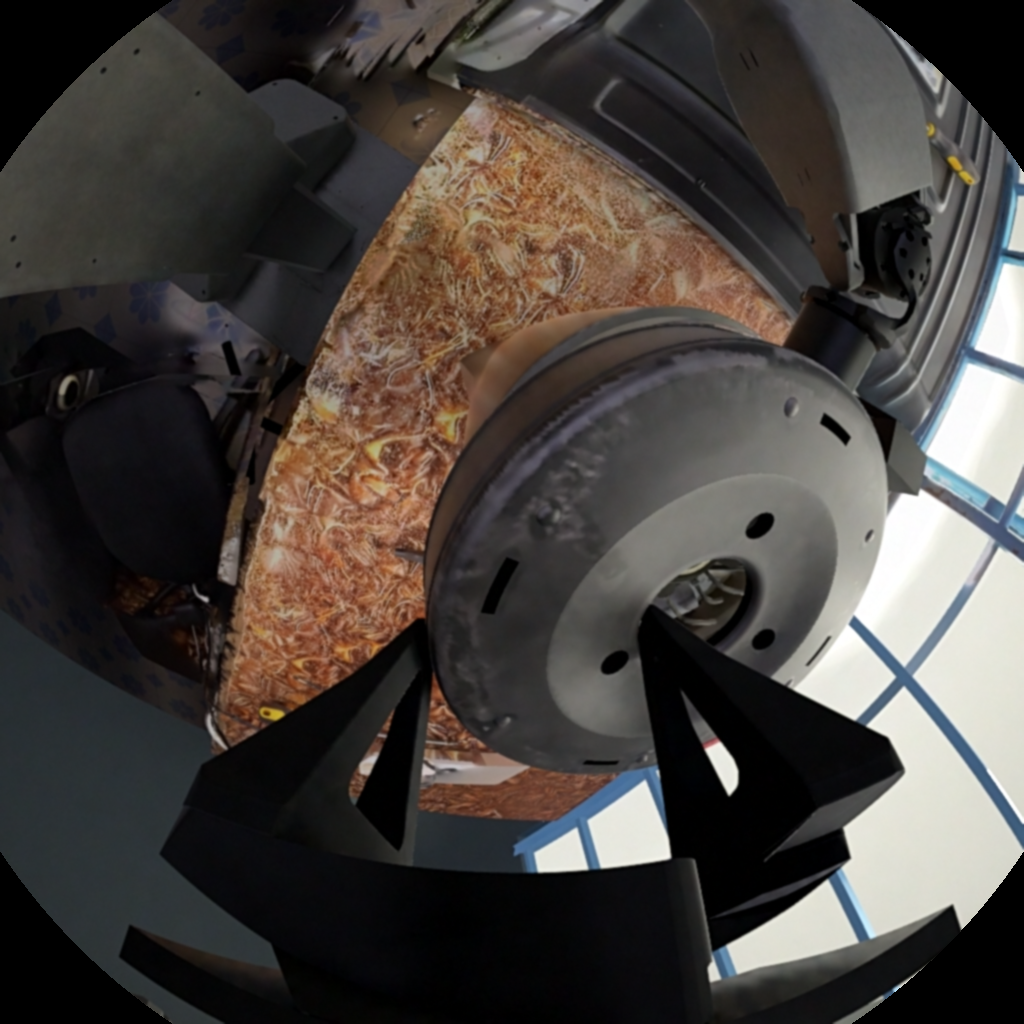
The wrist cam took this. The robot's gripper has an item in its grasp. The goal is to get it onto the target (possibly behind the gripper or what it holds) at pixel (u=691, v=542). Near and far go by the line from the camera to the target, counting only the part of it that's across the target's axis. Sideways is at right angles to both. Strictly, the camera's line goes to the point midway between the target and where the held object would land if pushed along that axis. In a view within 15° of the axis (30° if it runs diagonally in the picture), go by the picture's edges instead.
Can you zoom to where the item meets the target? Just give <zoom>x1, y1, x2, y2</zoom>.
<zoom>180, 240, 810, 870</zoom>
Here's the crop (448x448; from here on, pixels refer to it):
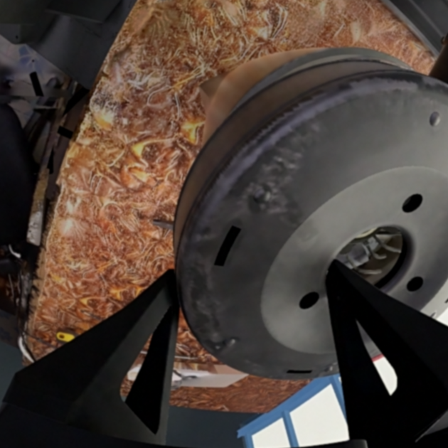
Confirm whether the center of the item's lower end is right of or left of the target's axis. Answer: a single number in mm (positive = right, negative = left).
-13
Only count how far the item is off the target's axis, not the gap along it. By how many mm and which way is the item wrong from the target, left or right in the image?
13 mm left
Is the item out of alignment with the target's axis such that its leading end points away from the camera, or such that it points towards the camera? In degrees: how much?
Away, 1 degree
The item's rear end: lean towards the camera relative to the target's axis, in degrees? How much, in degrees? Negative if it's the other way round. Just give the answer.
1
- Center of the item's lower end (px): (347, 237)
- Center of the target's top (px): (364, 215)
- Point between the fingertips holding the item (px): (252, 277)
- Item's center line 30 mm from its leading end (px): (378, 280)
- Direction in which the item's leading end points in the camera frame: [-0.13, -0.44, 0.89]
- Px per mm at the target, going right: 2.1
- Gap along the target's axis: 7 mm
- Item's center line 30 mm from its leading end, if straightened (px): (379, 281)
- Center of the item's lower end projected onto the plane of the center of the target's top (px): (340, 228)
